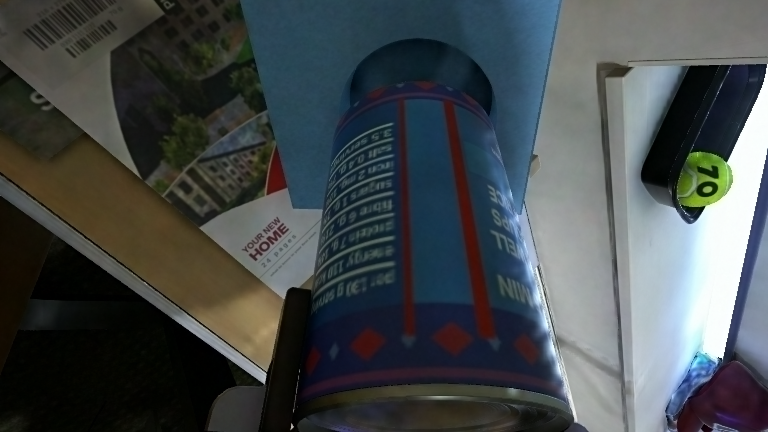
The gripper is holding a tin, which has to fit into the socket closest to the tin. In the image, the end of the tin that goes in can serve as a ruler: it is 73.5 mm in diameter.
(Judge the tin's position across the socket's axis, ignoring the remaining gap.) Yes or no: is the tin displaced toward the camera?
No

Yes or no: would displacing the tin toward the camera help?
Yes

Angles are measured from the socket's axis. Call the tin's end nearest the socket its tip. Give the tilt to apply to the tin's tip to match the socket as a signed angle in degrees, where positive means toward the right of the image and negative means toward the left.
+9°

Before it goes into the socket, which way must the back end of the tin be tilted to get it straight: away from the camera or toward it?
The back end must be tilted 14° toward the camera.
